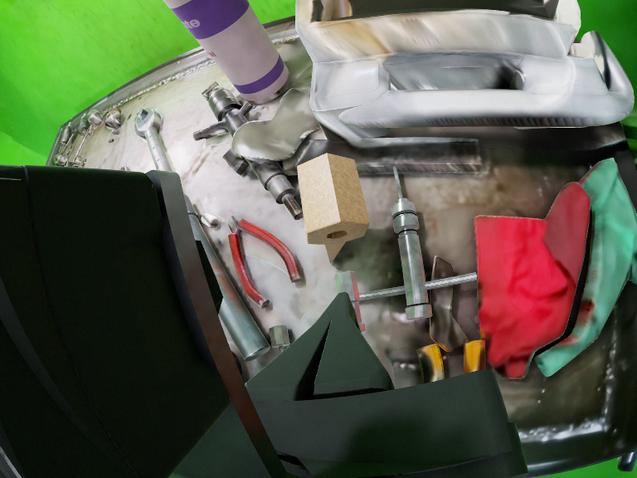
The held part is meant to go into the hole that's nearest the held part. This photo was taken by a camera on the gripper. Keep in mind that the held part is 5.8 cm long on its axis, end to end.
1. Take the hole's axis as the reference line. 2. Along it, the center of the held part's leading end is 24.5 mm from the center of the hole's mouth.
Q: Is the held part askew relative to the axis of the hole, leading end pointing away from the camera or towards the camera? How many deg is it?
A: Away, 4°
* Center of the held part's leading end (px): [344, 273]
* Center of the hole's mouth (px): [337, 234]
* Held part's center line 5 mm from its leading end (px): [345, 282]
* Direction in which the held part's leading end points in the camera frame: [-0.14, -0.91, 0.38]
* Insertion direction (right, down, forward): [-0.15, -0.94, 0.31]
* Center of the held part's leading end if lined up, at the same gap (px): [344, 274]
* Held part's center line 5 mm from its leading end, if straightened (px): [345, 282]
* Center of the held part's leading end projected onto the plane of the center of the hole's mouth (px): [336, 232]
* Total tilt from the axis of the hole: 4°
